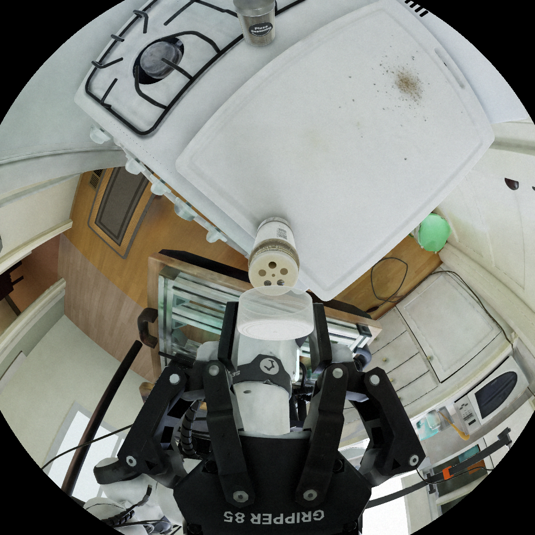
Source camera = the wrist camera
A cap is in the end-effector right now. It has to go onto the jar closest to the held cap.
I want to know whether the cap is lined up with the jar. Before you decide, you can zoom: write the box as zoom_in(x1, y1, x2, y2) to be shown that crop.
zoom_in(180, 200, 350, 370)
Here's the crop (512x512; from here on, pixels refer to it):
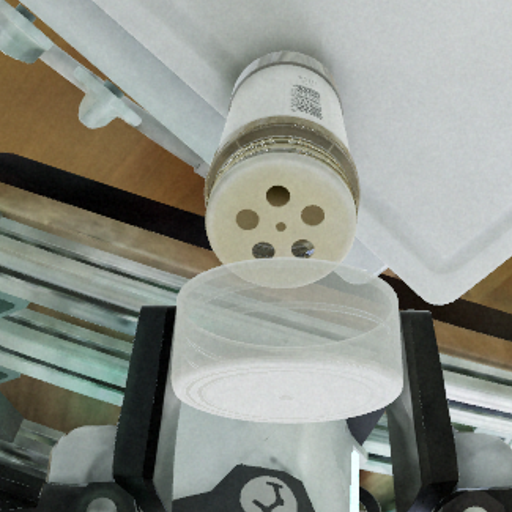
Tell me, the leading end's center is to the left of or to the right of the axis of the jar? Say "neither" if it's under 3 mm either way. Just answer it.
neither
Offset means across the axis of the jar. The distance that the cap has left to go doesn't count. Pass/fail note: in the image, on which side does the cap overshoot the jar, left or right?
Right
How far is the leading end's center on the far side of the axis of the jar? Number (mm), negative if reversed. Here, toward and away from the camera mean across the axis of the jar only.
-4.7
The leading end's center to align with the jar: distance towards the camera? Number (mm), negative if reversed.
-4.7
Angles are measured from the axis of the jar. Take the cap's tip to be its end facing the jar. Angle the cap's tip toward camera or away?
away
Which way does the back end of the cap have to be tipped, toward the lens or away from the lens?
Toward the lens
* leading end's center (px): (287, 309)
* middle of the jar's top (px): (281, 227)
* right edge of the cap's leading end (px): (396, 309)
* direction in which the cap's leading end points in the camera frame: [0.03, -0.84, 0.55]
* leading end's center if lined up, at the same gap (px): (278, 327)
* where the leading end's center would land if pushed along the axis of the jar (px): (288, 211)
